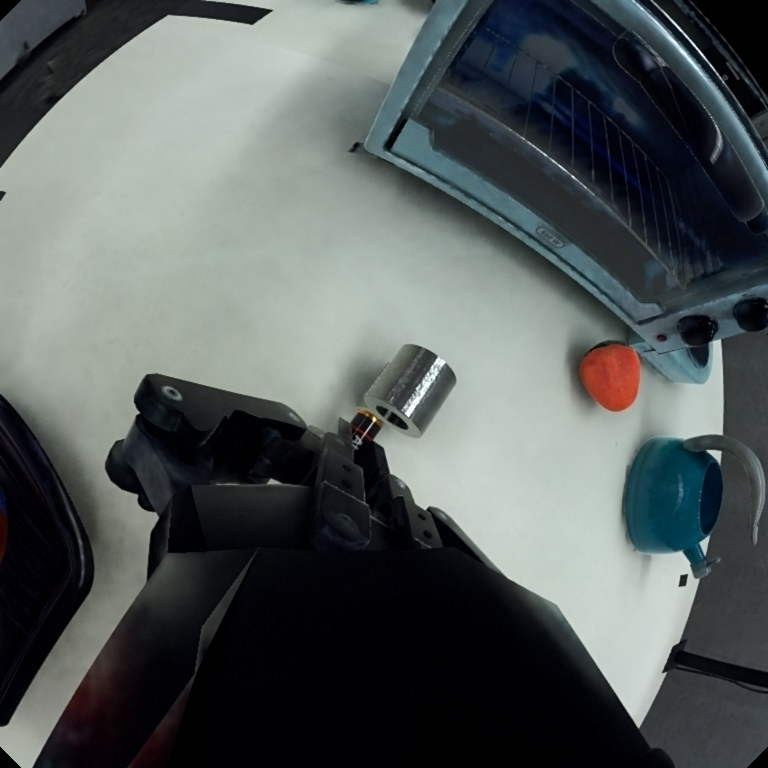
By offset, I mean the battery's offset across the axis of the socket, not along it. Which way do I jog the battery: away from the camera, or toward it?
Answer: away

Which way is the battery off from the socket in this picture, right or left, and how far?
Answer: Left, 8 mm
